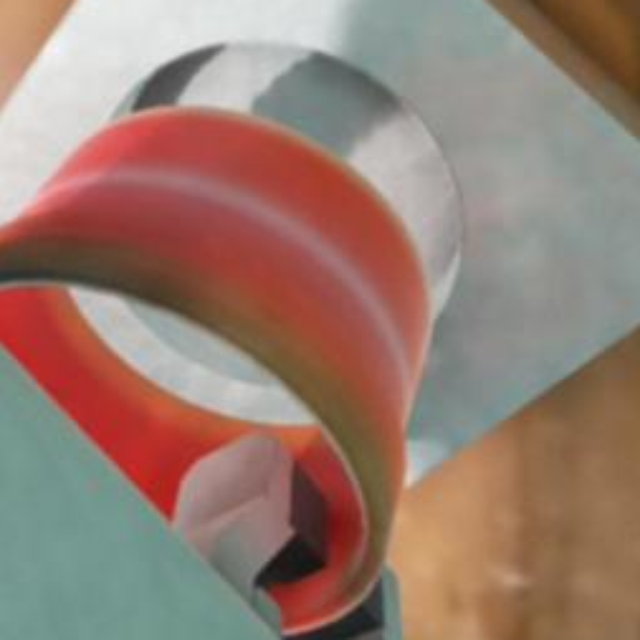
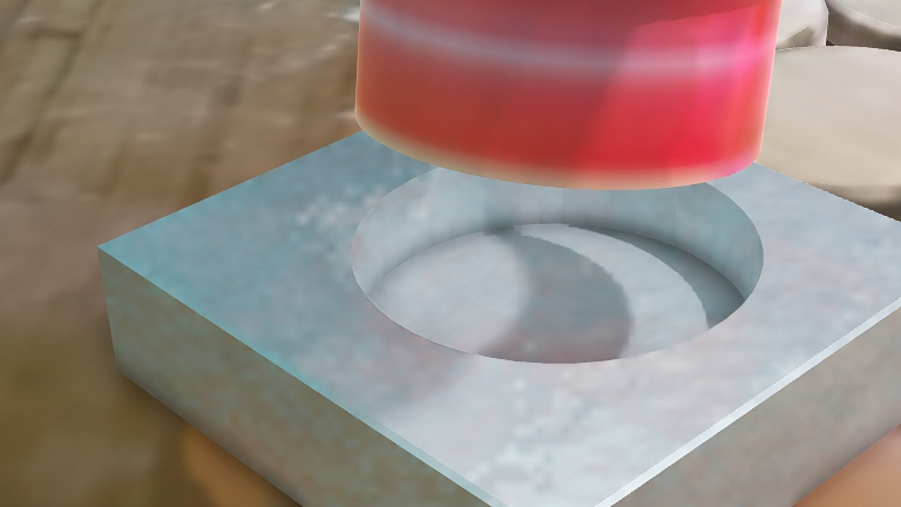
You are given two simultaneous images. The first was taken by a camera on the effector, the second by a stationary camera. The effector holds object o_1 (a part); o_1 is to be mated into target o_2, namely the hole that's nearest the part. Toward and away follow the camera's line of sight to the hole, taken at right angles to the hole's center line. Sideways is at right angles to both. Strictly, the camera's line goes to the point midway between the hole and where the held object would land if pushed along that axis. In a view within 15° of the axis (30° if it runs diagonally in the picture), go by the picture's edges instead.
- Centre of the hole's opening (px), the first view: [264, 229]
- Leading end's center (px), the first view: [228, 284]
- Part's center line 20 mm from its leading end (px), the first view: [182, 369]
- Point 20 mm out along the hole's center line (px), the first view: [235, 280]
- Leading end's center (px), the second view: [557, 123]
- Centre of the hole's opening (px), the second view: [555, 244]
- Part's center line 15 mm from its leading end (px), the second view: [565, 32]
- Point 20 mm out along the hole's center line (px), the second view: [556, 140]
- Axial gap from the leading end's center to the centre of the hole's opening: 23.5 mm
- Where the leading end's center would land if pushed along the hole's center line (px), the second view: [556, 247]
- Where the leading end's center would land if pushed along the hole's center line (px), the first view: [263, 224]
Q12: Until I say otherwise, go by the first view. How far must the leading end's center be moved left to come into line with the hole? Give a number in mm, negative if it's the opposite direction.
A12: -0.6
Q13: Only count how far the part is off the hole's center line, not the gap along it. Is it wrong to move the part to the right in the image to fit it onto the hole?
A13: No
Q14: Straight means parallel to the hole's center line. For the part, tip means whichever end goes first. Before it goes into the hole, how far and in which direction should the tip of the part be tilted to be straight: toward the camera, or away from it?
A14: 12° away from the camera
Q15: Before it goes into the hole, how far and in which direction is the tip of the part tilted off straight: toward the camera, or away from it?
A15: 12° toward the camera
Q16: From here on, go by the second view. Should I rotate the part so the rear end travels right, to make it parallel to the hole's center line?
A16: No
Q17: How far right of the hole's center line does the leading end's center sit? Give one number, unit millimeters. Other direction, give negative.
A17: 0.1
